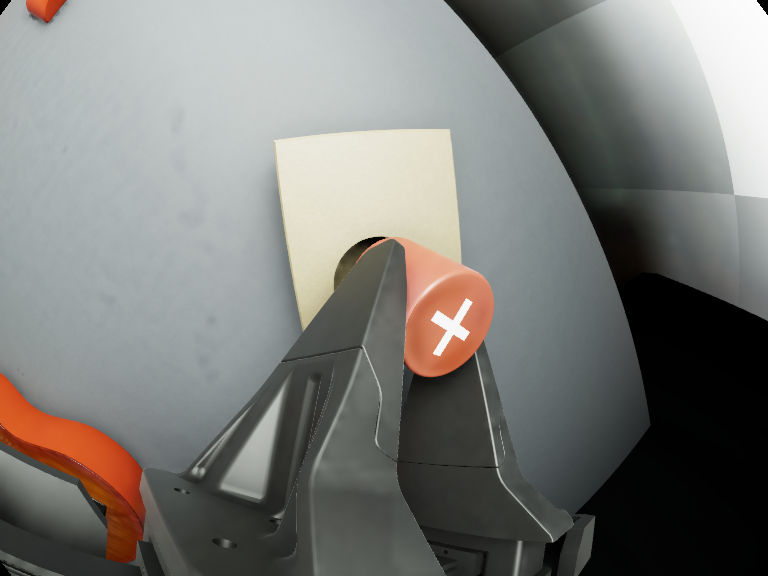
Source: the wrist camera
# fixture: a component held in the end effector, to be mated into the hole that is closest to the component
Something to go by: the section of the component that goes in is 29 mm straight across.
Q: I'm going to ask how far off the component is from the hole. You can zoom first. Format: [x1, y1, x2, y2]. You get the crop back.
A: [250, 150, 480, 380]
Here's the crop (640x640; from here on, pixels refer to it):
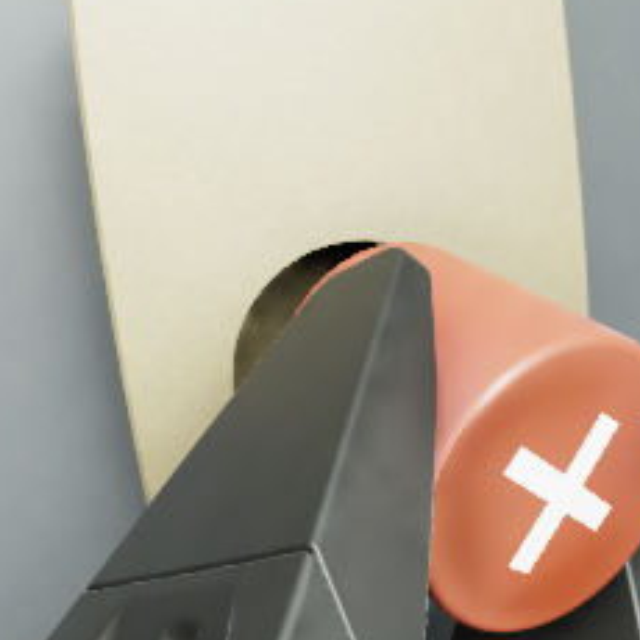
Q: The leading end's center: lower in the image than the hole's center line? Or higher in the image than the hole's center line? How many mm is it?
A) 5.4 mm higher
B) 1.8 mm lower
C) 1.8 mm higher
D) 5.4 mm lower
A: C
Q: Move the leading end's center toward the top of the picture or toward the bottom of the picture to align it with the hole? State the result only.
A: Down
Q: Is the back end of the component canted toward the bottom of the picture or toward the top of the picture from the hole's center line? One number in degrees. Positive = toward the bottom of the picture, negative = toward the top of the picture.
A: 9
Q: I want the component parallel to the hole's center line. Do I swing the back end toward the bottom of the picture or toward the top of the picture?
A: Up
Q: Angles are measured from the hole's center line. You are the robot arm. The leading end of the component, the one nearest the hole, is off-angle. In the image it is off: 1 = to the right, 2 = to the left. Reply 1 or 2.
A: 2
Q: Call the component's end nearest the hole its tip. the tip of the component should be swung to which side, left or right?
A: right
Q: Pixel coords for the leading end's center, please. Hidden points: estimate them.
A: (388, 365)
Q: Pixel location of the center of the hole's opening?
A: (362, 371)
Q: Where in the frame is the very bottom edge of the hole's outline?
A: (362, 495)
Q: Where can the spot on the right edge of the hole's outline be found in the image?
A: (483, 363)
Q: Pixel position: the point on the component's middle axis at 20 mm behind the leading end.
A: (491, 436)
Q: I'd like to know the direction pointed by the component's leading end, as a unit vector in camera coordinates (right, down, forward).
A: [-0.48, -0.36, 0.80]
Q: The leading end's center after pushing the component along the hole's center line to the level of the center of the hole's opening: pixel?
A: (375, 355)
